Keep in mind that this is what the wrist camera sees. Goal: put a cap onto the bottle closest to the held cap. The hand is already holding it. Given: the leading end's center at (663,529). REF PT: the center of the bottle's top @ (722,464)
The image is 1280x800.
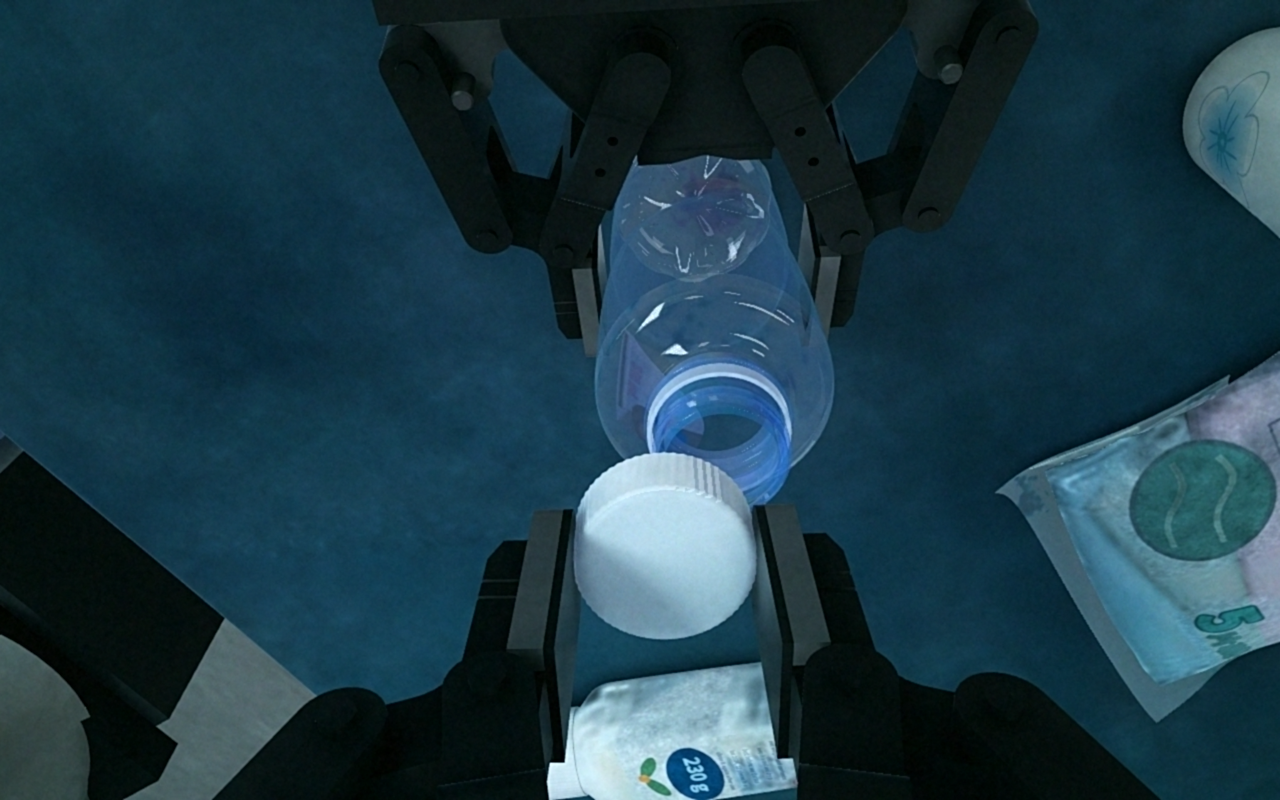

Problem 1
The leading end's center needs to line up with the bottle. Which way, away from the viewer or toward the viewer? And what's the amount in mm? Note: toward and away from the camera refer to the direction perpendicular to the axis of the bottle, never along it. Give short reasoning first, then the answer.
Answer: Leading end at (663,529), bottle at (722,464)
Gap along the axis ≈ 29.8 mm
Pushed straight on, it lands at (661,441)
Its miss has a component of 27.1 px toward the viewer
Scale that way ≈ 4.1 px/mm
Offset = 27.1 / 4.1 = 6.6 mm
=> 6.6 mm away
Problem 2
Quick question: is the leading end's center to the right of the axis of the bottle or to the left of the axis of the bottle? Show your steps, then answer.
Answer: Leading end at (663,529), bottle at (722,464)
Gap along the axis ≈ 29.8 mm
Pushed straight on, it lands at (661,441)
Its miss has a component of 58.9 px to the left
Scale that way ≈ 4.87 px/mm
Offset = 58.9 / 4.87 = 12.1 mm
=> left
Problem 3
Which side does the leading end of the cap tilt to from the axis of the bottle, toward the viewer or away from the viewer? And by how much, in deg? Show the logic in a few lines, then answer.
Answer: If it were straight, the cap would be seen about 37° from end-on
It's seen about 33° from end-on
Its back end leans 37 - 33 = 4° toward the viewer, so its leading end points away from the viewer
=> 4° away
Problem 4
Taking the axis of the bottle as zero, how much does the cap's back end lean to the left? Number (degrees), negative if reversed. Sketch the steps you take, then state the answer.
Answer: Leading end at (663,529)
10 mm back along its center line: (665,562)
If it were straight, that would be at (664,565)
The difference has a component of 1.1 px to the right
At about 5.91 px/mm, that's 1.1 / 5.91 = 0.2 mm
Its back end leans asin(0.2 / 10) = 1° that way, so its leading end points to the left
=> -1
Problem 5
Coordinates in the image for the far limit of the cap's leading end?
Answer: (669,601)
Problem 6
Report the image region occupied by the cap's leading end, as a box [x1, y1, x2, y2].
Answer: [574, 451, 752, 602]
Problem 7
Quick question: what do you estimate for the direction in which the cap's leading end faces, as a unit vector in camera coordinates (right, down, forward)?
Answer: [0.00, -0.43, 0.90]
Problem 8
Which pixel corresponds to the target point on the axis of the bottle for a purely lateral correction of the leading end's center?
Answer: (733,554)
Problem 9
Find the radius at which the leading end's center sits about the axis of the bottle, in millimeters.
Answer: 13.8
